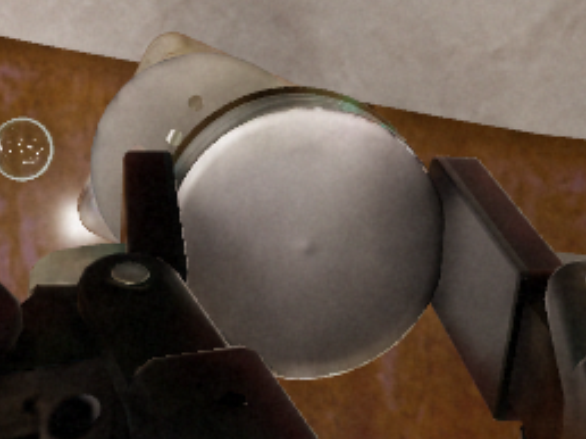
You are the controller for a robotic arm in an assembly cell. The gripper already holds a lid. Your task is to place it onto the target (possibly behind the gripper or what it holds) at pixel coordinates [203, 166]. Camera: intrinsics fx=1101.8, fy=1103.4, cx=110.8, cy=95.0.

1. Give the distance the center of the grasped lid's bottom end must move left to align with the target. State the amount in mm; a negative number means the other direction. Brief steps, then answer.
Leading end at [290, 222], target at [203, 166]
Gap along the axis ≈ 17.6 mm
Pushed straight on, it lands at [286, 217]
Its miss has a component of 83.3 px right
Scale that way ≈ 5.76 px/mm
Offset = 83.3 / 5.76 = 14.5 mm
So: 14.5
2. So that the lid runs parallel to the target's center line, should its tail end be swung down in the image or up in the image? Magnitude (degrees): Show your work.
Leading end at [290, 222]
10 mm back along its center line: [302, 241]
If it were straight, that would be at [293, 226]
The difference has a component of 15.5 px down in the image
At about 6.76 px/mm, that's 15.5 / 6.76 = 2.3 mm
Its tail end leans asin(2.3 / 10) = 13° that way, so its leading end points up in the image
So: 13° up
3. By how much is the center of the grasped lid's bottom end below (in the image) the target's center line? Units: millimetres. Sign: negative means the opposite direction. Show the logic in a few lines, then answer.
Leading end at [290, 222], target at [203, 166]
Gap along the axis ≈ 17.6 mm
Pushed straight on, it lands at [286, 217]
Its miss has a component of 50.9 px down in the image
Scale that way ≈ 5.75 px/mm
Offset = 50.9 / 5.75 = 8.9 mm
So: 8.9
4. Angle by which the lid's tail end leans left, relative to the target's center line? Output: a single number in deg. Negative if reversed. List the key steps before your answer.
Leading end at [290, 222]
10 mm back along its center line: [302, 241]
If it were straight, that would be at [293, 226]
The difference has a component of 9.6 px right
At about 6.8 px/mm, that's 9.6 / 6.8 = 1.4 mm
Its tail end leans asin(1.4 / 10) = 8° that way, so its leading end points left
So: -8
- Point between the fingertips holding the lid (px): [291, 204]
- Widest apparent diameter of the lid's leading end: 279 px
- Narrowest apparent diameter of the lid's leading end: 265 px
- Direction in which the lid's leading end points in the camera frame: [-0.02, -0.17, 0.99]
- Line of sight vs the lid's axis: 19°
